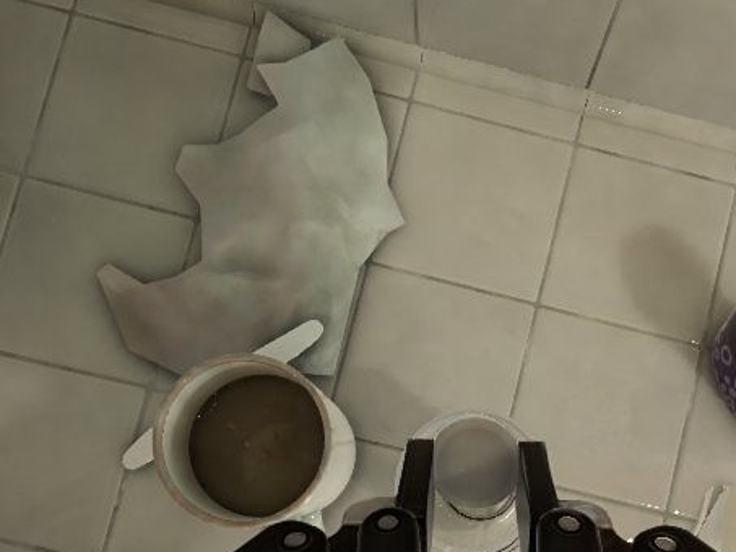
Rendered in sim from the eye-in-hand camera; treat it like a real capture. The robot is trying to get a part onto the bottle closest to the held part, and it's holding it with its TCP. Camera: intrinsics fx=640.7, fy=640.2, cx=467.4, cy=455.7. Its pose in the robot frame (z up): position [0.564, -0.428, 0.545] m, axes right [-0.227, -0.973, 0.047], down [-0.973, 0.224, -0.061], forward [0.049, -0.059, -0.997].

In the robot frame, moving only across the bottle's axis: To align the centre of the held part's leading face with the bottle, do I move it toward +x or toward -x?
-x
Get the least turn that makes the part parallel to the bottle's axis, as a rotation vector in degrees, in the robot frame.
[4, 11, 0]
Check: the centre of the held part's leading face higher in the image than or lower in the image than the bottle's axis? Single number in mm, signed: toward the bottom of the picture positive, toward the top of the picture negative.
-6
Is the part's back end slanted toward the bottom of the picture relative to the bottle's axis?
Yes
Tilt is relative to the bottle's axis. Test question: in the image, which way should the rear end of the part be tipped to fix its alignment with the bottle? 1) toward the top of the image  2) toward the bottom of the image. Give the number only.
1
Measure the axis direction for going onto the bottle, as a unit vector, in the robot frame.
[0.00, 0.00, -1.00]
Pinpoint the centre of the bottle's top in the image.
x=480, y=481
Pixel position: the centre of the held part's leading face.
x=473, y=457
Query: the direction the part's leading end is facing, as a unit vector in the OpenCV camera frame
[-0.02, -0.15, 0.99]
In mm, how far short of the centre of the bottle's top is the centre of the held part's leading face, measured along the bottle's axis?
Unclear when looking along the axis: roughly 20 to 42 mm. A side view would settle it.
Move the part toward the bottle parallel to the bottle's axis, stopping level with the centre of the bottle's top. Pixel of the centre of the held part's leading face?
x=468, y=462
